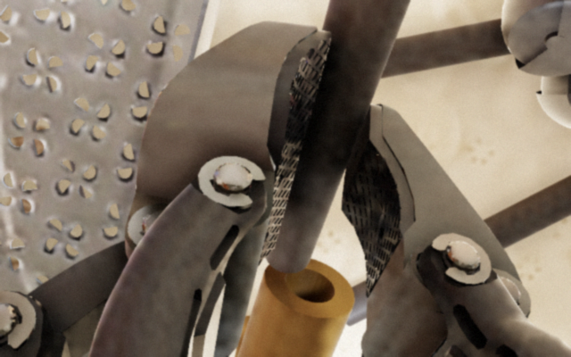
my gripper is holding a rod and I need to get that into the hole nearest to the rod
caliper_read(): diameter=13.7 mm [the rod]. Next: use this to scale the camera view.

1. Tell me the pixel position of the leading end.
(287, 253)

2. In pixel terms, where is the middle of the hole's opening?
(309, 284)

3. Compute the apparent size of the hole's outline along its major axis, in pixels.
52

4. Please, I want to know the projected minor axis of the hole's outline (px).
31

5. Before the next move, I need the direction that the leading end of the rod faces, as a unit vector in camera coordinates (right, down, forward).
[-0.17, 0.65, 0.74]

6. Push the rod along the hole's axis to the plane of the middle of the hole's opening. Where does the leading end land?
(280, 275)

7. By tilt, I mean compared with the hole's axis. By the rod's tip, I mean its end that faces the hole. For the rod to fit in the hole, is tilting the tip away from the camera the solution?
No

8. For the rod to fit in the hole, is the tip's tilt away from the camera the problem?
Yes

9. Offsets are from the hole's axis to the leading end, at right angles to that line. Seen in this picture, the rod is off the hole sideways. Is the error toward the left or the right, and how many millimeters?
Toward the left, 9 mm

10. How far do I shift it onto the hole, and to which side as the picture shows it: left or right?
9 mm to the right
